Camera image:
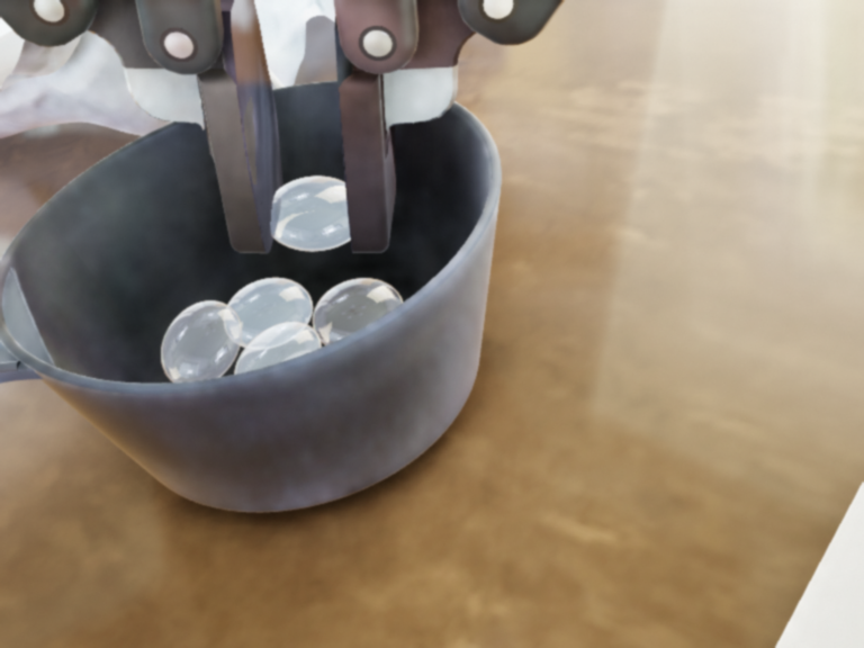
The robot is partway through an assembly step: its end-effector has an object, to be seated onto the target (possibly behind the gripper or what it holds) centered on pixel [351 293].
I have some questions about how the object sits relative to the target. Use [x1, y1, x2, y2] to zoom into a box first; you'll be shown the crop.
[200, 140, 420, 360]
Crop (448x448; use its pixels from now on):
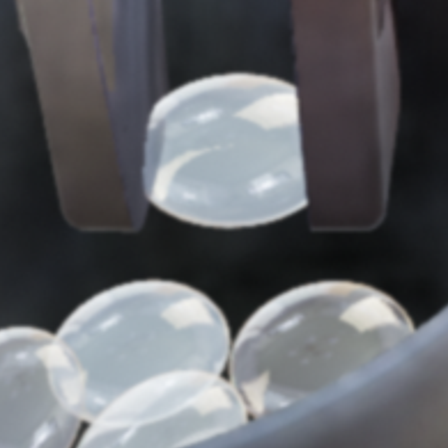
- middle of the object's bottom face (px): [238, 181]
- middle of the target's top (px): [309, 313]
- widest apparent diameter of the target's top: 116 px
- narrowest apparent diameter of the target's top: 69 px
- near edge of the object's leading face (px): [255, 236]
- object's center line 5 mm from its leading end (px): [233, 137]
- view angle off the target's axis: 53°
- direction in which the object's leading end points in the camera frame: [0.02, 0.77, 0.64]
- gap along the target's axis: 17.3 mm
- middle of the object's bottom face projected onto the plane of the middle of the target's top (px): [284, 322]
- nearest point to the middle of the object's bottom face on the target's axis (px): [264, 172]
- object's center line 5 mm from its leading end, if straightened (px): [224, 138]
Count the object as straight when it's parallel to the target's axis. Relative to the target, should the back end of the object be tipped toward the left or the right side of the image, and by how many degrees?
Toward the left side, 10 degrees
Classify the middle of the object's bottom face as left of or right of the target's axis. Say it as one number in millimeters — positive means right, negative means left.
-2.6
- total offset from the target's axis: 2.6 mm
